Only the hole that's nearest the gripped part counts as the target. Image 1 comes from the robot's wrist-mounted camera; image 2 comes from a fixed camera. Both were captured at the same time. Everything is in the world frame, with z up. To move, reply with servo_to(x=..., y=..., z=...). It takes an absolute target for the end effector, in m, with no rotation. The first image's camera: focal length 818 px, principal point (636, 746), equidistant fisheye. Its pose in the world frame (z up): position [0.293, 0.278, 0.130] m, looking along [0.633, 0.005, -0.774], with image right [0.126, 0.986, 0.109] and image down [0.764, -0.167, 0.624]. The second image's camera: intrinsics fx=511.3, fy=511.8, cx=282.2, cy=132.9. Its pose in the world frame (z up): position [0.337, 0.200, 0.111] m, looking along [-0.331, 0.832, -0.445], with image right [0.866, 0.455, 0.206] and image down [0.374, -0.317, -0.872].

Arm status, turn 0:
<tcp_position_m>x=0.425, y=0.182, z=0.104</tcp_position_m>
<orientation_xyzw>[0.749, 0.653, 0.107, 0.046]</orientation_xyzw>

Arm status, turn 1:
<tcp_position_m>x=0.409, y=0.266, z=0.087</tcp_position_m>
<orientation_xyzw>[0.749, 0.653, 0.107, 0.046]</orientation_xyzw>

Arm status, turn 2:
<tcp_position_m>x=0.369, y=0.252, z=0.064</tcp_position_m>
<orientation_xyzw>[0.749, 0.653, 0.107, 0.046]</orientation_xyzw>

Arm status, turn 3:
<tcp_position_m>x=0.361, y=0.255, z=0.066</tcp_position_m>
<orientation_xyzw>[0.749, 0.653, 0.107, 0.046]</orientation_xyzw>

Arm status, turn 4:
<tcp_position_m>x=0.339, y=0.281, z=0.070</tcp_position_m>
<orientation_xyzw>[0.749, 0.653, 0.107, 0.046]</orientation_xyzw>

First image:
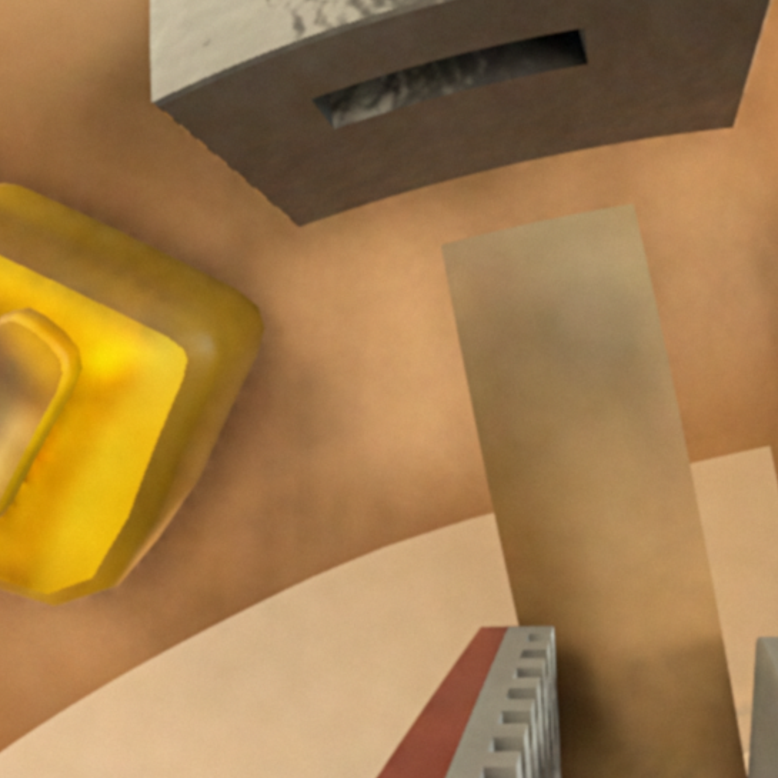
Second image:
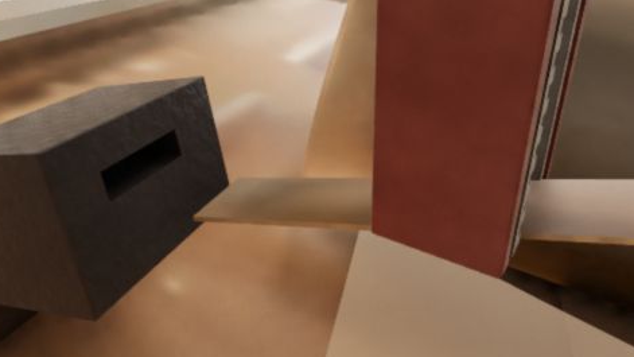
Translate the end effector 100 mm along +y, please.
servo_to(x=0.339, y=0.381, z=0.070)
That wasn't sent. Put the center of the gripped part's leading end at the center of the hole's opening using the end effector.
servo_to(x=0.324, y=0.276, z=0.073)
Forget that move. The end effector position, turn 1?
x=0.409, y=0.266, z=0.087
